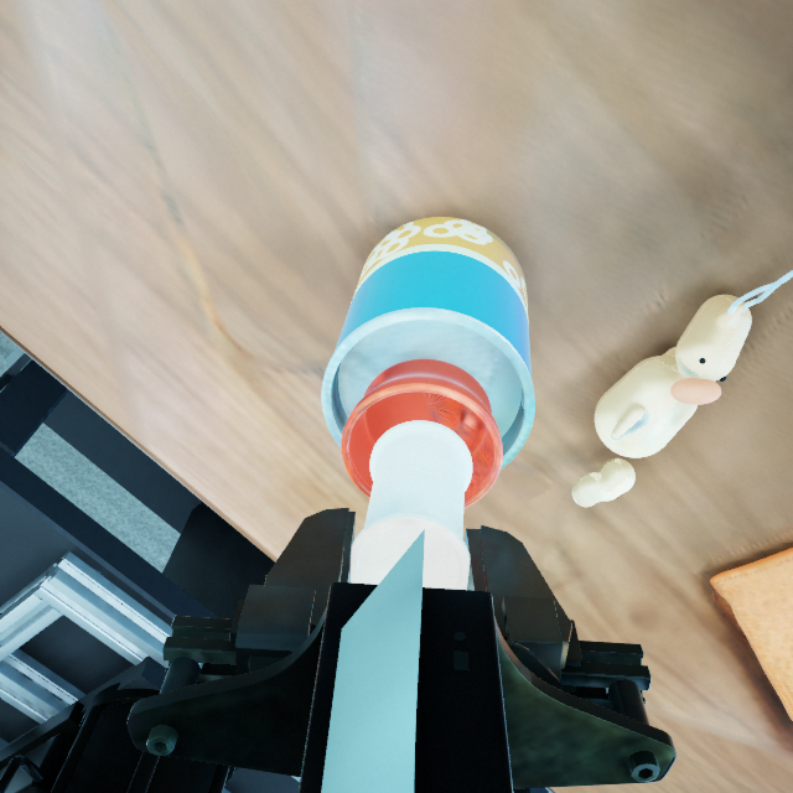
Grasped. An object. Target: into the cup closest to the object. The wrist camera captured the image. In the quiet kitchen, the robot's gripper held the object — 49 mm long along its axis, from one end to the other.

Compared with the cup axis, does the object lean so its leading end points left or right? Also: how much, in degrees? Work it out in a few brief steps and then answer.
Leading end at x=421, y=464
30 mm back along its center line: x=414, y=524
If it were straight, that would be at x=411, y=535
The difference has a component of 1.2 px right
At about 3.92 px/mm, that's 1.2 / 3.92 = 0.3 mm
Its back end leans asin(0.3 / 30) = 1° that way, so its leading end points left
So: left, 1 degree

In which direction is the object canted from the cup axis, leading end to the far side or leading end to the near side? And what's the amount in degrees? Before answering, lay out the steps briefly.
Leading end at x=421, y=464
30 mm back along its center line: x=414, y=524
If it were straight, that would be at x=411, y=535
The difference has a component of 10.3 px to the near side
At about 2.97 px/mm, that's 10.3 / 2.97 = 3.5 mm
Its back end leans asin(3.5 / 30) = 7° that way, so its leading end points to the far side
So: far side, 7 degrees

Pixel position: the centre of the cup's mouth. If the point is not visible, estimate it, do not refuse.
x=420, y=455

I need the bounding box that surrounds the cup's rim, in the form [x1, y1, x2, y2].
[348, 392, 495, 512]

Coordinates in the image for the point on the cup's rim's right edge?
x=494, y=465

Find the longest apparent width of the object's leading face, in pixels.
102 px

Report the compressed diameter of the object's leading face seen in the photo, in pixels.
88 px

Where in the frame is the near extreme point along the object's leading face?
x=427, y=419

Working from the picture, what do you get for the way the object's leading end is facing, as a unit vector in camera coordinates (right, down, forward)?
[0.08, -0.43, 0.90]

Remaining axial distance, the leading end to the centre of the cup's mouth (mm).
4.9 mm

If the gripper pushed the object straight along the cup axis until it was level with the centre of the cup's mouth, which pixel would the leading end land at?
x=422, y=454
